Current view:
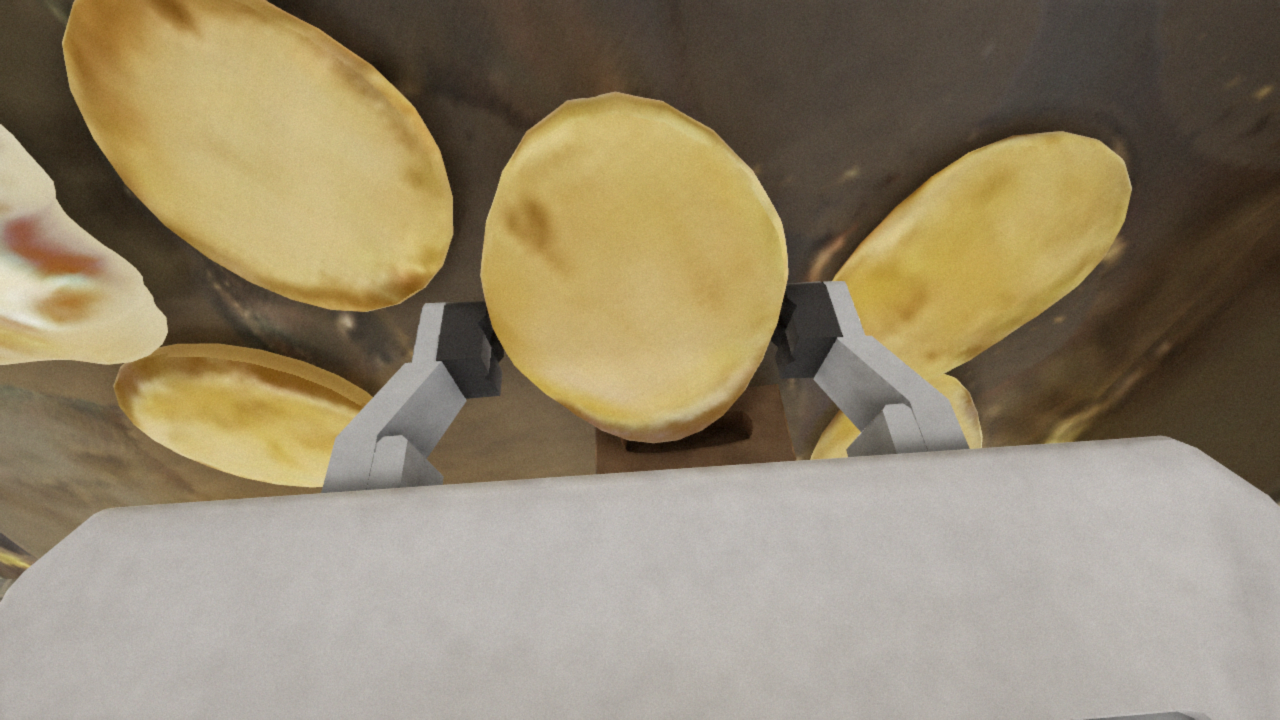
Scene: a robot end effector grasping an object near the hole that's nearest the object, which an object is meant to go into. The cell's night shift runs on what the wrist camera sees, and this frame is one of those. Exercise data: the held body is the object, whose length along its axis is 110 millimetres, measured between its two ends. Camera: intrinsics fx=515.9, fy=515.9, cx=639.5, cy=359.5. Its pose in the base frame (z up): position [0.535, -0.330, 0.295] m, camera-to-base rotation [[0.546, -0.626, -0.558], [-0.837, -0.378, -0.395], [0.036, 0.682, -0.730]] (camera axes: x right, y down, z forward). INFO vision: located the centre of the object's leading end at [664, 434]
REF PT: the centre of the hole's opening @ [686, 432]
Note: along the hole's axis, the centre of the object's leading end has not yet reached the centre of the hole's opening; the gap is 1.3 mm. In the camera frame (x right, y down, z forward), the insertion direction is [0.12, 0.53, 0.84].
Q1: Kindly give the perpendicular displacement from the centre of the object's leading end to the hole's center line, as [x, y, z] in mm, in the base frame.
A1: [4.8, -5.2, -0.7]
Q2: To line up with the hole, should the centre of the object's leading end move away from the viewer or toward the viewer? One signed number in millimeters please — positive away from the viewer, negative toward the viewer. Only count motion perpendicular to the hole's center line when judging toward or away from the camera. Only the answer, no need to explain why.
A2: +0.4
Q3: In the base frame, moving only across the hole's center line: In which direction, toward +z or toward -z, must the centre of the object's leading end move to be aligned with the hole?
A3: -z
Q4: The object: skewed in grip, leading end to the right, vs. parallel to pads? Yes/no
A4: yes
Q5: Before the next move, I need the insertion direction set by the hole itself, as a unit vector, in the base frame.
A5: [-0.73, -0.63, -0.25]
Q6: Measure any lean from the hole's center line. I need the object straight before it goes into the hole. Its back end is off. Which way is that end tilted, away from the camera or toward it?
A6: Away from the camera.
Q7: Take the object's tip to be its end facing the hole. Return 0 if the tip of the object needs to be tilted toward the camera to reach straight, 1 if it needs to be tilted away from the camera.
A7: 1
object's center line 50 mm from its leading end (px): [646, 337]
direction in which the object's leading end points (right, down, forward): [0.13, 0.60, 0.79]
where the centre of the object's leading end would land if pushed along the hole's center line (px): [664, 436]
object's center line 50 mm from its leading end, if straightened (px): [647, 352]
